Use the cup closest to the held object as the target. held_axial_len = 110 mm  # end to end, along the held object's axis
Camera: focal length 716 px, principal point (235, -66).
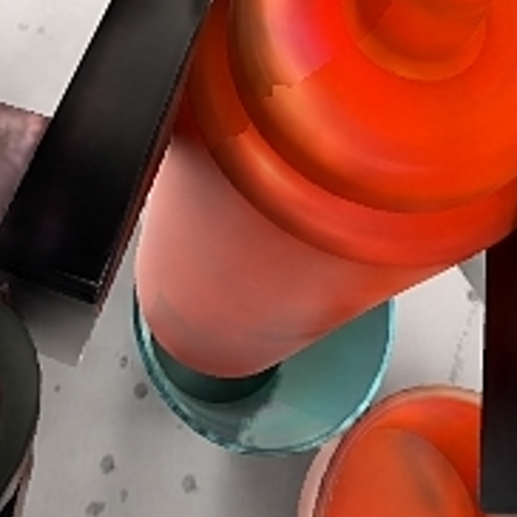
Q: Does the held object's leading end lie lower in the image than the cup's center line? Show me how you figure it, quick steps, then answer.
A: Leading end at (229, 267), cup at (267, 296)
Gap along the axis ≈ 2.2 mm
Pushed straight in, it lands at (227, 269)
Its miss has a component of 25.7 px toward the top of the picture
Scale that way ≈ 6.04 px/mm
Offset = 25.7 / 6.04 = 4.3 mm
Final answer: no
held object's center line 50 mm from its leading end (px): (293, 210)
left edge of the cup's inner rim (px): (139, 293)
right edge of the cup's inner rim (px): (389, 298)
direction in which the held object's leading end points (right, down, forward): [-0.17, 0.53, 0.83]
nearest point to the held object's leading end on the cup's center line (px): (269, 294)
